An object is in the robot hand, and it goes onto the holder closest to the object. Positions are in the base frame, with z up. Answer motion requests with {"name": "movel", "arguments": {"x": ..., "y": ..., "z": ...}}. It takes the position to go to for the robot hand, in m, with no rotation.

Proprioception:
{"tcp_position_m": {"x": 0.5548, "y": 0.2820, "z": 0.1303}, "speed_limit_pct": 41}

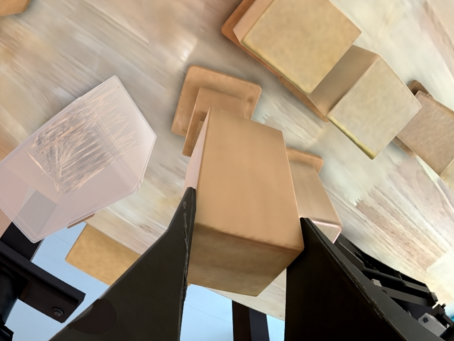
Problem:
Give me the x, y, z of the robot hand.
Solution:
{"x": 0.5548, "y": 0.2820, "z": 0.1303}
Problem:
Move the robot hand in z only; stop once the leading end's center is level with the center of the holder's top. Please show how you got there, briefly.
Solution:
Now at {"x": 0.5548, "y": 0.2820, "z": 0.1303}
Move by {"x": 0.0000, "y": 0.0000, "z": -0.0063}
x: 0.5548 + 0.0000 = 0.5548
y: 0.2820 + 0.0000 = 0.2820
z: 0.1303 - 0.0063 = 0.1240
=> {"name": "movel", "arguments": {"x": 0.5548, "y": 0.2820, "z": 0.1240}}
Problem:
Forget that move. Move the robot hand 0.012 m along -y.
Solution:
{"name": "movel", "arguments": {"x": 0.5548, "y": 0.2700, "z": 0.1303}}
